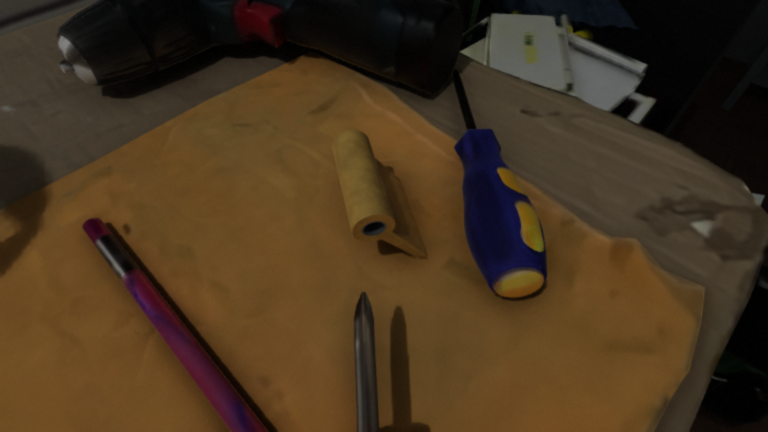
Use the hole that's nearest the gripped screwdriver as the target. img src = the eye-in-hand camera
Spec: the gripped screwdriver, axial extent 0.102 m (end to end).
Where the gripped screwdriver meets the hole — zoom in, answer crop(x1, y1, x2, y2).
crop(230, 180, 450, 400)
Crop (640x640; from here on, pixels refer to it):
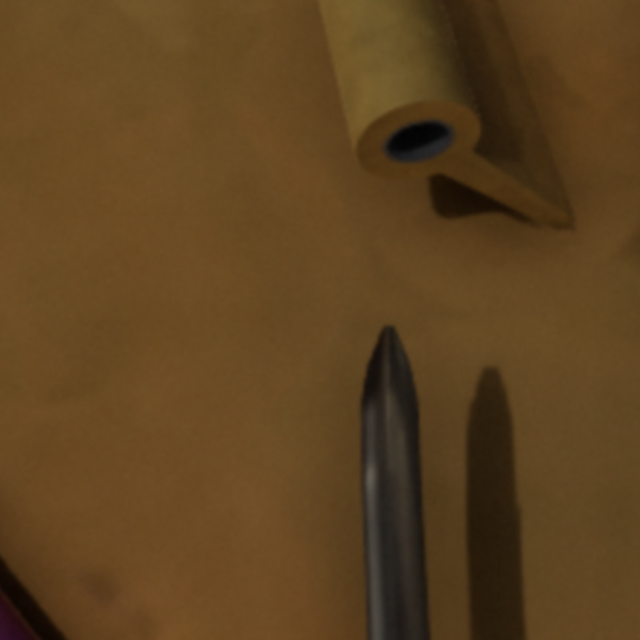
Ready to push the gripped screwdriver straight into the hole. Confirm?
No. Tilt the gripped screwdriver's tail end 11.6° right and 7.1° toward the camera, pivoting on its leading end. Shift the gripped screwdriver 8 mm right and 5 mm away from the camera. Then slide it straight in.
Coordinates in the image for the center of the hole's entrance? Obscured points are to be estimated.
[418, 141]
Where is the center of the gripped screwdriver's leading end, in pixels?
[388, 326]
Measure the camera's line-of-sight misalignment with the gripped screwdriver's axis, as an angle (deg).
70.1
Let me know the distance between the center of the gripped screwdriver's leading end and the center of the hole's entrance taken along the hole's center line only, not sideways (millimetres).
26
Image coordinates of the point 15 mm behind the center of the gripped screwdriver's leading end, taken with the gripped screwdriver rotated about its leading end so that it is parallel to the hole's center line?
[419, 463]
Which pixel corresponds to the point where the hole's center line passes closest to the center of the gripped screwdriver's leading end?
[470, 329]
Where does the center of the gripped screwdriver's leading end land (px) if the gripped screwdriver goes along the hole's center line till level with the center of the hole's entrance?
[344, 132]
